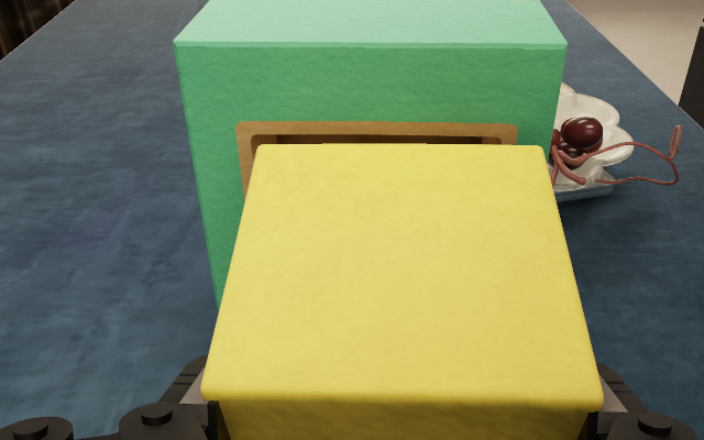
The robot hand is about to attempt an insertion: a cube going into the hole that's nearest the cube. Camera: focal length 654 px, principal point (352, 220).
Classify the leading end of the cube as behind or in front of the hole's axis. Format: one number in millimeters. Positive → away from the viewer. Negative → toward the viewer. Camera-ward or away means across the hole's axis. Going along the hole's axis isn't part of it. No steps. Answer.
-10.4
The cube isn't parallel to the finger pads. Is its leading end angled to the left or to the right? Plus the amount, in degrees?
0 degrees
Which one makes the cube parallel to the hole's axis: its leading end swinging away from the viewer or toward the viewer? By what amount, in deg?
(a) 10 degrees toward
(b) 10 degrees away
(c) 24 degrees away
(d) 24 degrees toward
b
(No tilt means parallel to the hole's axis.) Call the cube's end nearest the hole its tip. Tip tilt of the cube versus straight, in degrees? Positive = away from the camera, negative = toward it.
-10°
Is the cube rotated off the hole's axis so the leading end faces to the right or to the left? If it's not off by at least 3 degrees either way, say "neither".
neither
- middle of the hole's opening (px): (374, 240)
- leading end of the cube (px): (395, 242)
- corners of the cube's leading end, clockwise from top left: (257, 139), (543, 142), (503, 323), (284, 318)
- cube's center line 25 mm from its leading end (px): (395, 313)
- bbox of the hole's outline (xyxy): [249, 132, 503, 330]
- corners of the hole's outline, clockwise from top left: (249, 132), (503, 136), (479, 330), (270, 323)
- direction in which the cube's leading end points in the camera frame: [0.05, -0.69, 0.72]
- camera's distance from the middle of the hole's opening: 20.4 cm
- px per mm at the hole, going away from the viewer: 2.6
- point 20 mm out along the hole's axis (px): (372, 280)
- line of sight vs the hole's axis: 35 degrees
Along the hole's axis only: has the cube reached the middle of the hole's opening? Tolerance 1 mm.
no
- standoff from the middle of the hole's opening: 15.6 mm
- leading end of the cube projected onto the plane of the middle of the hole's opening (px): (395, 213)
